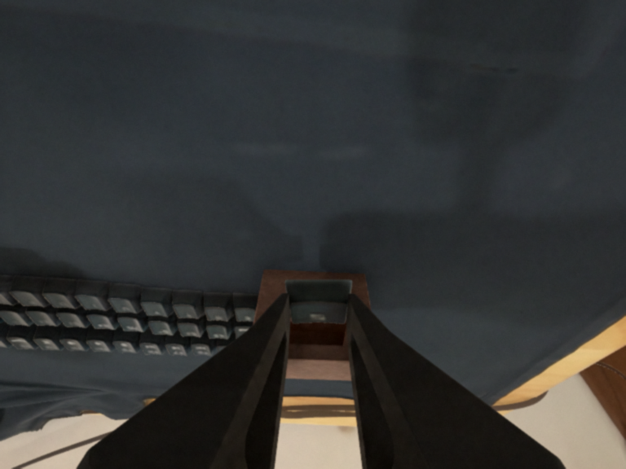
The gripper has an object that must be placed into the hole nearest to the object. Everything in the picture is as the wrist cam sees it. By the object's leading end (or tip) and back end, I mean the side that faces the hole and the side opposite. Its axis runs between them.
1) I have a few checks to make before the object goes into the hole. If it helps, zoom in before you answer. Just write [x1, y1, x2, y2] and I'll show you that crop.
[240, 290, 360, 410]
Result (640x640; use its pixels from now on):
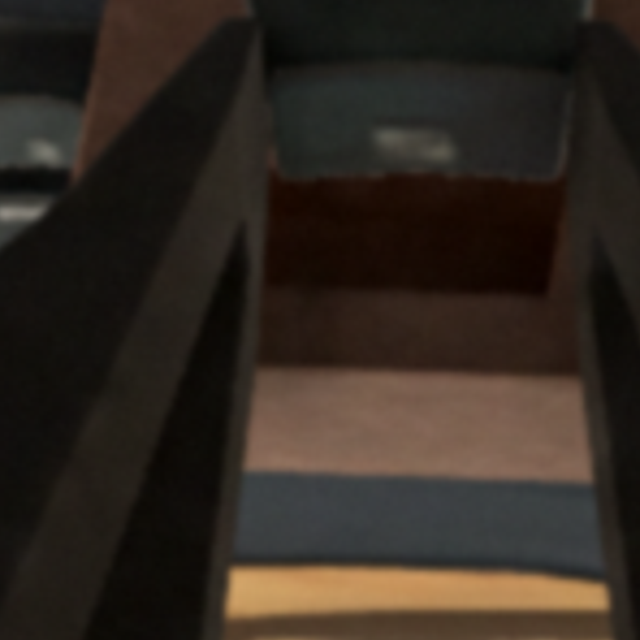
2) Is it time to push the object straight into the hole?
Not yet. Swing the object's back end 4.2 deg to the right and 3.4 deg nearer to the camera, pivoting on its leading end. Then guide it straight in.
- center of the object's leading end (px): x=418, y=135
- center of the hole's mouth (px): x=408, y=223
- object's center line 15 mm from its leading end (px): x=418, y=12
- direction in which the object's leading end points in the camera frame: [0.01, 0.80, 0.60]
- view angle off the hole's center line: 29.6 deg
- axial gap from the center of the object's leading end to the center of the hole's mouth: 13.0 mm
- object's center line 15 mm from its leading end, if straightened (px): x=431, y=23
